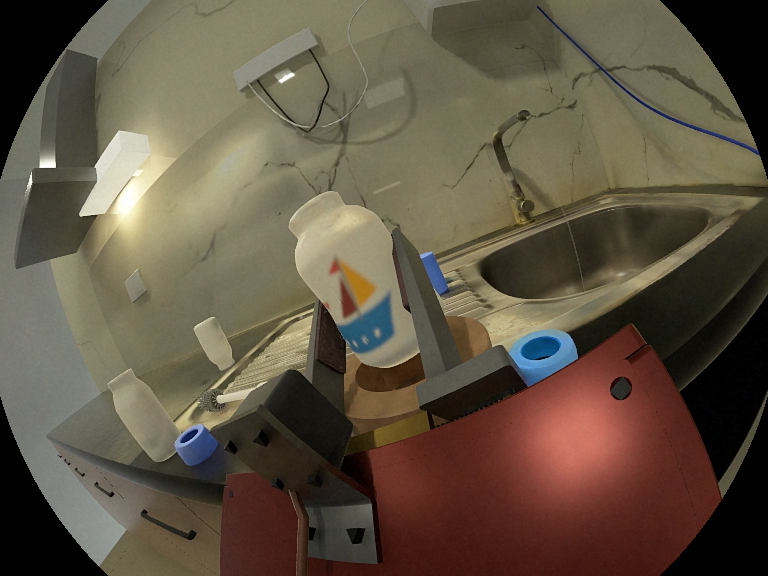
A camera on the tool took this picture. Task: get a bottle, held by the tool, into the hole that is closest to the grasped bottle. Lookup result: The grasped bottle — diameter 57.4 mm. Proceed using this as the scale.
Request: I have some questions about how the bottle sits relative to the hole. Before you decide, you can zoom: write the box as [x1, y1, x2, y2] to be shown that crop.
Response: [220, 120, 560, 460]
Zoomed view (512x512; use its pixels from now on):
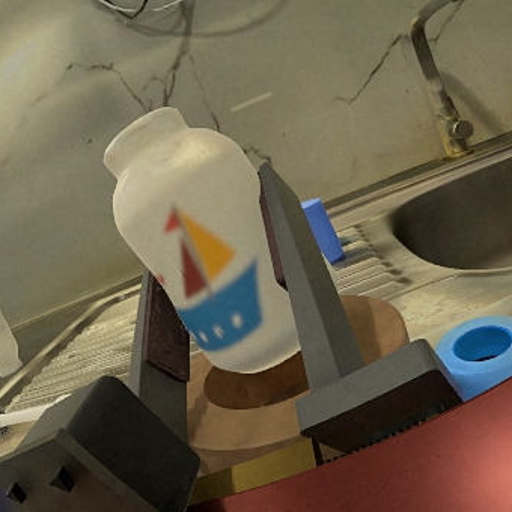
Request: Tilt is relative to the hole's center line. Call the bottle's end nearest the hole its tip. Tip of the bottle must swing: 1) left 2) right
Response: 1
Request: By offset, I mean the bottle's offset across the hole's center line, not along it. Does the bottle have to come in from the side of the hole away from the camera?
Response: Yes
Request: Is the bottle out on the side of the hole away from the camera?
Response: Yes
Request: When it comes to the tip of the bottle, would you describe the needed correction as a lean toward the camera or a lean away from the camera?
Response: Away
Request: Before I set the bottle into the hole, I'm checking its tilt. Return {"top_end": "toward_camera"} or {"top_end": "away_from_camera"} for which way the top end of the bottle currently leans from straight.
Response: {"top_end": "away_from_camera"}
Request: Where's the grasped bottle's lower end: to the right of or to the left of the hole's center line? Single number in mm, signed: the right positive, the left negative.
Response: +7
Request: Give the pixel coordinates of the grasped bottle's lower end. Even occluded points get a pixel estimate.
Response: (288, 336)
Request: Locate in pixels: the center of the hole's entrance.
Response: (277, 357)
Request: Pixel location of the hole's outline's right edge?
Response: (350, 324)
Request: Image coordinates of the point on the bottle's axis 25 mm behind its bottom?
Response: (249, 285)
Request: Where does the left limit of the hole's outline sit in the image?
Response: (203, 387)
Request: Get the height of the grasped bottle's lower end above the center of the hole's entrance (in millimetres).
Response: 4
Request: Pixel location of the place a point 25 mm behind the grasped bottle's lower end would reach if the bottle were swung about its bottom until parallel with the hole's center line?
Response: (263, 278)
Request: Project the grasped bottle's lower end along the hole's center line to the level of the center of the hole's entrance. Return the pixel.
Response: (292, 346)
